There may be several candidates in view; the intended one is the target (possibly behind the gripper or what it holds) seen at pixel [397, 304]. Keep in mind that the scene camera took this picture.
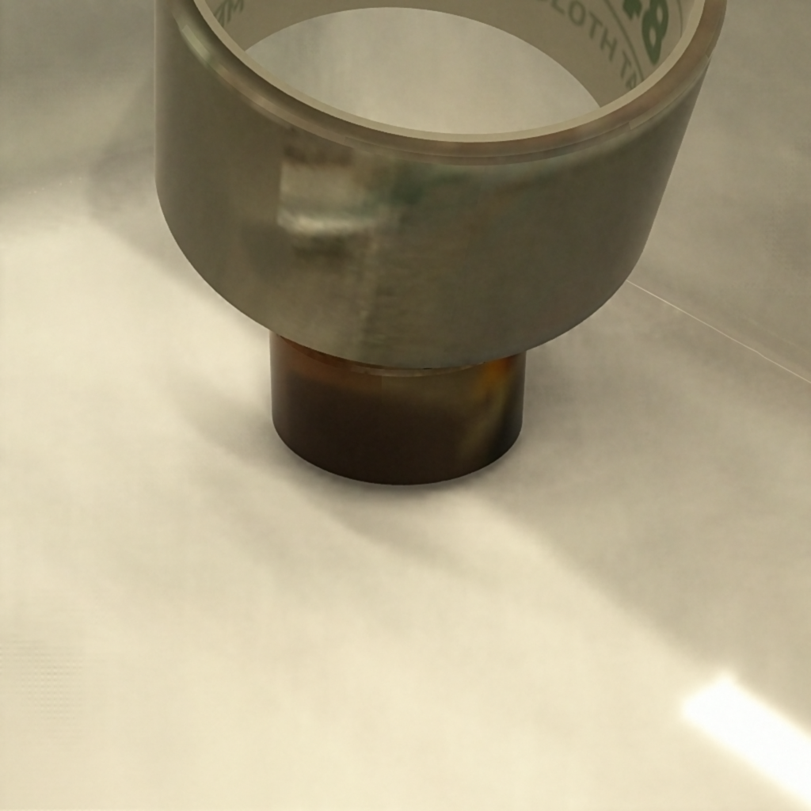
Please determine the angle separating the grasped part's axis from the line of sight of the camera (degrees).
43°

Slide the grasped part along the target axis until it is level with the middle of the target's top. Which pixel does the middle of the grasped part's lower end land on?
(406,324)

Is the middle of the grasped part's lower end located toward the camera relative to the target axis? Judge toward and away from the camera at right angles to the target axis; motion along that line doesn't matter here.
yes

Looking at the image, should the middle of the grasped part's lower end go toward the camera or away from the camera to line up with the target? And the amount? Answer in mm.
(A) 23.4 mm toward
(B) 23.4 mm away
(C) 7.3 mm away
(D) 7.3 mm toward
C

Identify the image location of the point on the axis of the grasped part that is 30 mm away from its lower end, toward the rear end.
(431,33)

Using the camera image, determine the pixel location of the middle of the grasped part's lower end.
(408,164)

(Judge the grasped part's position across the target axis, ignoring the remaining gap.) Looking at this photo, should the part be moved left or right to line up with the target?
It should be moved left.

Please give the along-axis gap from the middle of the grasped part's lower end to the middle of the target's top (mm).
31.5 mm

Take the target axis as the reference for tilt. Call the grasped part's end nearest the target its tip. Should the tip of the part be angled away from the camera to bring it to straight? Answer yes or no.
no

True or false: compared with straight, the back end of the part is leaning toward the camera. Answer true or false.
true

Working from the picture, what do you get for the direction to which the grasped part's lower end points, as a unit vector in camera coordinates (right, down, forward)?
[-0.12, 0.57, 0.81]
